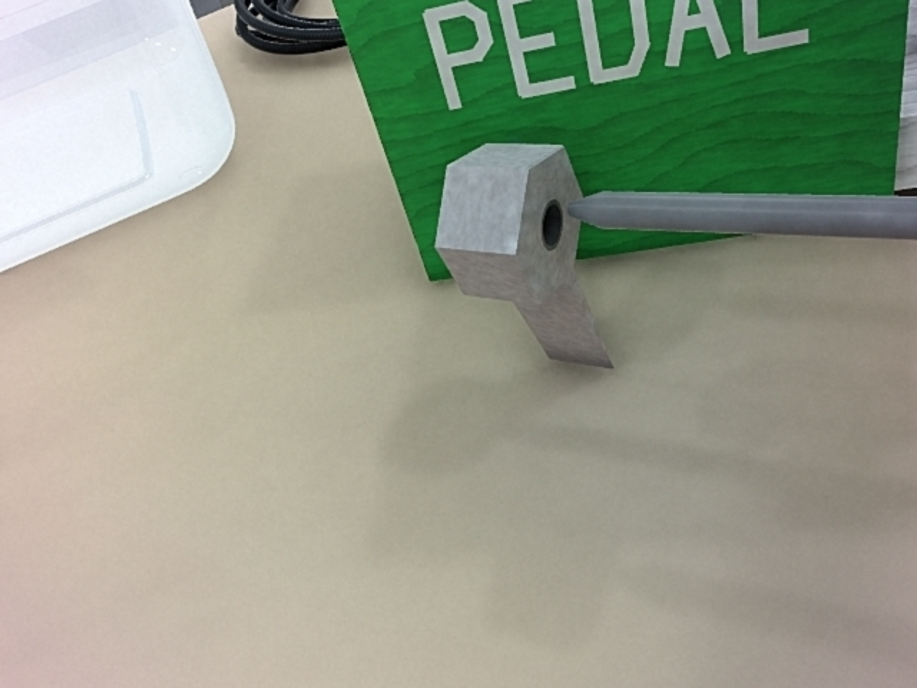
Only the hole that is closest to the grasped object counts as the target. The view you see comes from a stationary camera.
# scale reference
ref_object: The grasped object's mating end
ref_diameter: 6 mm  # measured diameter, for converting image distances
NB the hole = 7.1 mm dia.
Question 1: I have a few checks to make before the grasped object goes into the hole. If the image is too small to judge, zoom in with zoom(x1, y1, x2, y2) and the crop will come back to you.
zoom(500, 60, 780, 340)
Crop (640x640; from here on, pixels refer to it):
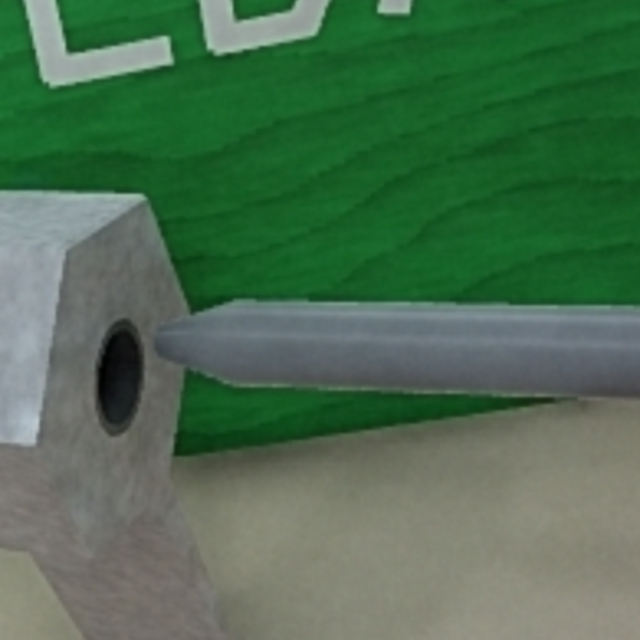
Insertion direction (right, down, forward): [-0.85, -0.14, 0.51]
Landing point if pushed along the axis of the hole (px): (124, 338)
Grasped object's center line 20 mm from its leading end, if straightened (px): (427, 358)
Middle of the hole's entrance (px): (119, 377)
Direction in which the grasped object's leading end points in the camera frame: [-0.87, -0.10, 0.47]

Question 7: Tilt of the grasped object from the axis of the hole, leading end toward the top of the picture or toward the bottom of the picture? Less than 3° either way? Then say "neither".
neither

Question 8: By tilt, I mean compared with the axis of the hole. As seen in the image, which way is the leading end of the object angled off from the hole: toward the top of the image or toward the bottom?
bottom
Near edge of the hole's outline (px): (98, 376)
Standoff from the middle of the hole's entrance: 3 mm
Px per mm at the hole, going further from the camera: 5.8
